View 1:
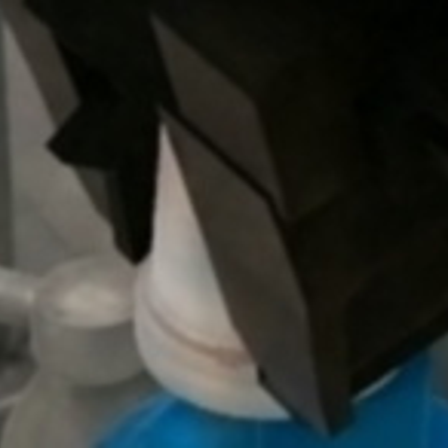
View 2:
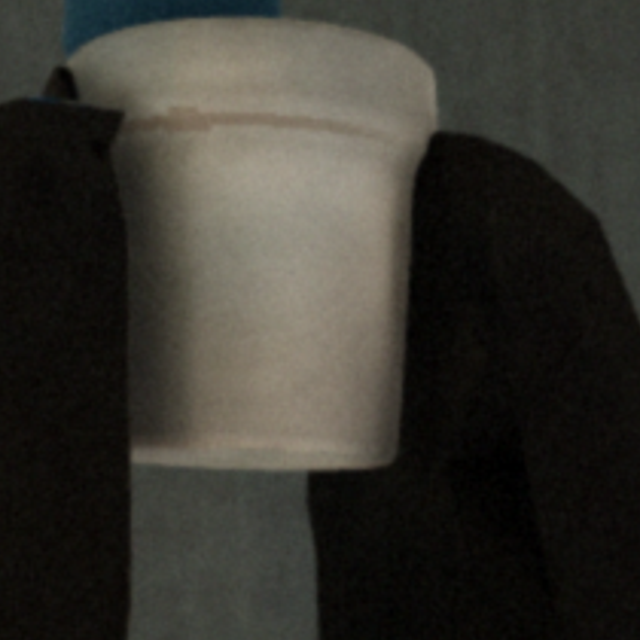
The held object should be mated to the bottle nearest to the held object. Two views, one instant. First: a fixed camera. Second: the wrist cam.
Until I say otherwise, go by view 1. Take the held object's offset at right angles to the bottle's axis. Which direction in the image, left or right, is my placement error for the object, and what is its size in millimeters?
Left, 5.9 mm

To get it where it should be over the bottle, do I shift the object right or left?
right

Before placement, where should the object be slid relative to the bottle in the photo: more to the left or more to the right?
It should be slid more to the right.

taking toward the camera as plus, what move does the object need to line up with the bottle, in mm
+1.0 mm

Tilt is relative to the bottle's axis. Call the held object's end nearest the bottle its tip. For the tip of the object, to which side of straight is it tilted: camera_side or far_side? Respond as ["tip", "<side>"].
["tip", "far_side"]

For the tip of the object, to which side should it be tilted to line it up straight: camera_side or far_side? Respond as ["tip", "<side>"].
["tip", "camera_side"]

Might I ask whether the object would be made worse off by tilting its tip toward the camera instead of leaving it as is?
No
